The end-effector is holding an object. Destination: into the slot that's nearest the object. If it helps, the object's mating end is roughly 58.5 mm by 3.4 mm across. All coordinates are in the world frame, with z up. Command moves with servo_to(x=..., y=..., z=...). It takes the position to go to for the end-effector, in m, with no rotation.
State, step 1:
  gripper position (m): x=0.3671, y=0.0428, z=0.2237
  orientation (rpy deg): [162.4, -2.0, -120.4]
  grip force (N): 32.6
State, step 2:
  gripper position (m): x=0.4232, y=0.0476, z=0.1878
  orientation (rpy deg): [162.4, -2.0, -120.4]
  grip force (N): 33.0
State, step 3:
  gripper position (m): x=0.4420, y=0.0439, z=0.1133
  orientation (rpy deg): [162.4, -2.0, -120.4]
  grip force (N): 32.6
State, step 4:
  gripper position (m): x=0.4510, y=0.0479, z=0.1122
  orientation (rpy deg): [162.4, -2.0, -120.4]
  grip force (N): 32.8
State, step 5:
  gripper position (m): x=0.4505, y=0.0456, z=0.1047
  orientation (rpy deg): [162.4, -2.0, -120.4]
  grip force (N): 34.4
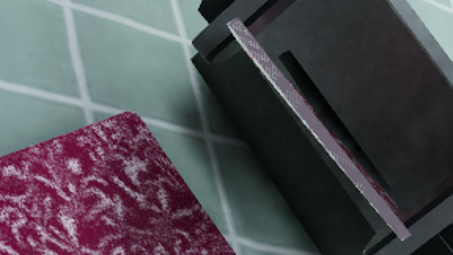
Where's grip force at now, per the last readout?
34.4 N
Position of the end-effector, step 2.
x=0.4232, y=0.0476, z=0.1878
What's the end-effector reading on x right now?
0.4505 m
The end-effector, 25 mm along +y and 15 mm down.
servo_to(x=0.4505, y=0.0706, z=0.0897)
